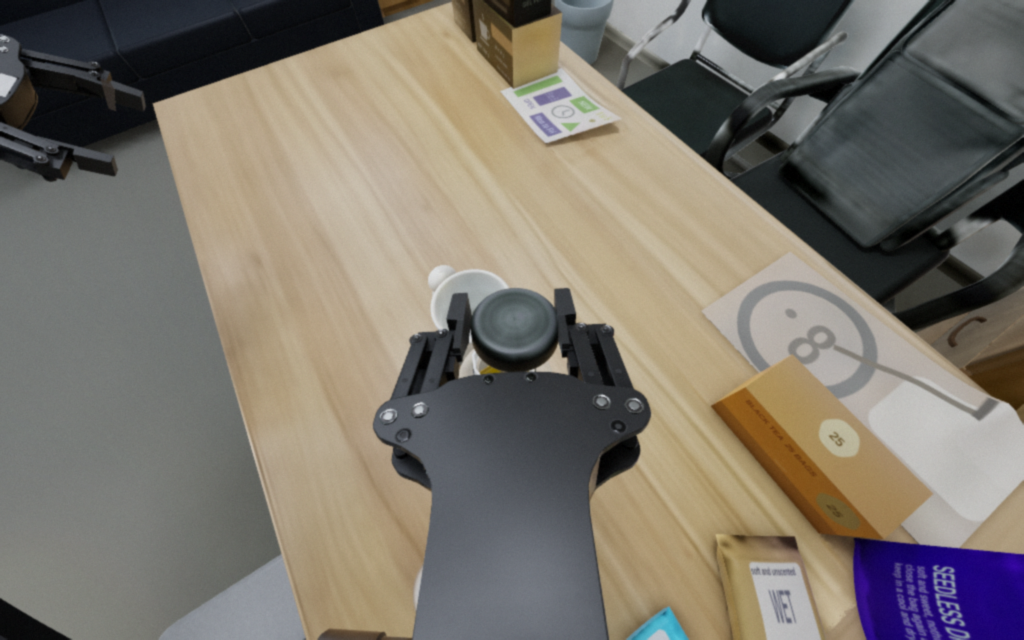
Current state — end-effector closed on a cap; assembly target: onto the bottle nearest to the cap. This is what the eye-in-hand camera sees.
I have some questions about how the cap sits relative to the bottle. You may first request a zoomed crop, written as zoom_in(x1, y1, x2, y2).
zoom_in(410, 260, 590, 440)
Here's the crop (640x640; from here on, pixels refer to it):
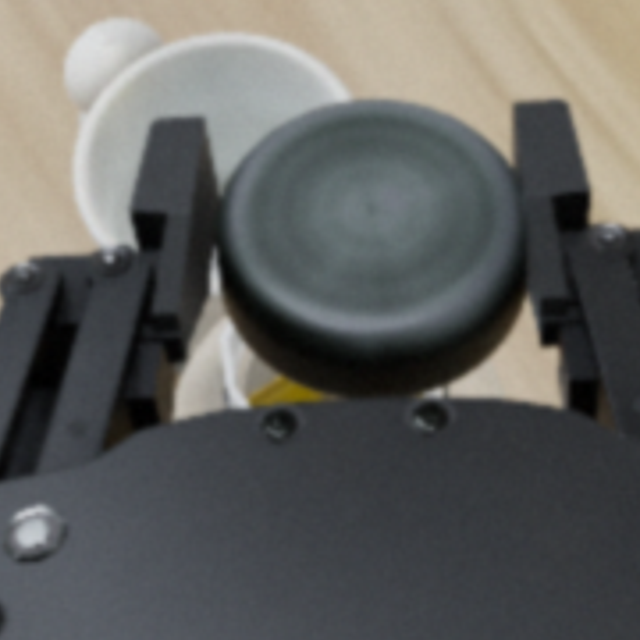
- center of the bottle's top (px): (322,348)
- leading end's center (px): (374,265)
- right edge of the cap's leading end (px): (527,252)
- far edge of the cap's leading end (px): (360,146)
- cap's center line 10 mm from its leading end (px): (373,222)
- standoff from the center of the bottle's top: 5.6 cm
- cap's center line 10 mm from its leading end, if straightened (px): (372,233)
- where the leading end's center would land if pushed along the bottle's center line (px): (379,398)
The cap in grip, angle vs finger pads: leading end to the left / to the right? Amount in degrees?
left, 1°
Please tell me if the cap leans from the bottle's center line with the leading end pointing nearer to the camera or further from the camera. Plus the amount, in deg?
nearer, 10°
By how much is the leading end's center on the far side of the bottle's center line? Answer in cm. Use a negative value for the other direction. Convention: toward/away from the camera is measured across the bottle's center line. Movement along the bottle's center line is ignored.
-1.0
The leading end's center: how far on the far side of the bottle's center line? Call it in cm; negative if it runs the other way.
-1.0
